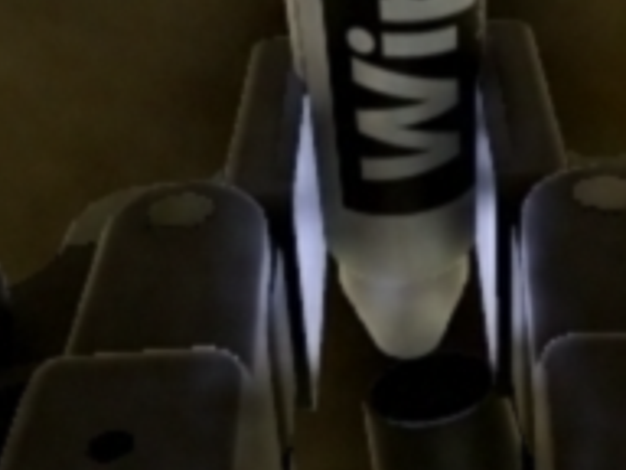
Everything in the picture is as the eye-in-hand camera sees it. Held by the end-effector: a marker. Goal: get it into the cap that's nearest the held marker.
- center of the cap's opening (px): (431, 386)
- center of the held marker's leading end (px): (407, 332)
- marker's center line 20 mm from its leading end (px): (399, 204)
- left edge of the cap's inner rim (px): (369, 400)
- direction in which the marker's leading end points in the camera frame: [0.06, 0.75, 0.65]
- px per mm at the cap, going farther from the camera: 4.5
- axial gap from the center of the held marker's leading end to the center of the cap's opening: 5.0 mm
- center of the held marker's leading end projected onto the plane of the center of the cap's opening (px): (416, 369)

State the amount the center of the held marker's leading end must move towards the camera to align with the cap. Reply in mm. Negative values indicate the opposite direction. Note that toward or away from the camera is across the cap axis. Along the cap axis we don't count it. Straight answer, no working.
+4.7

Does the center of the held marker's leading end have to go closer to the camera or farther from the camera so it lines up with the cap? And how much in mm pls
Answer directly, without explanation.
4.7 mm closer

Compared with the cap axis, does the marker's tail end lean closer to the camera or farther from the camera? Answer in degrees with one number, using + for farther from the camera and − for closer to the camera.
-19

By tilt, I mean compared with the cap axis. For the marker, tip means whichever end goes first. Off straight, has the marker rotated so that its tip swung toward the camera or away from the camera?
Away from the camera

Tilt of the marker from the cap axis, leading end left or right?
left

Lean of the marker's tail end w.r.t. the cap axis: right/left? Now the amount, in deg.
6° right
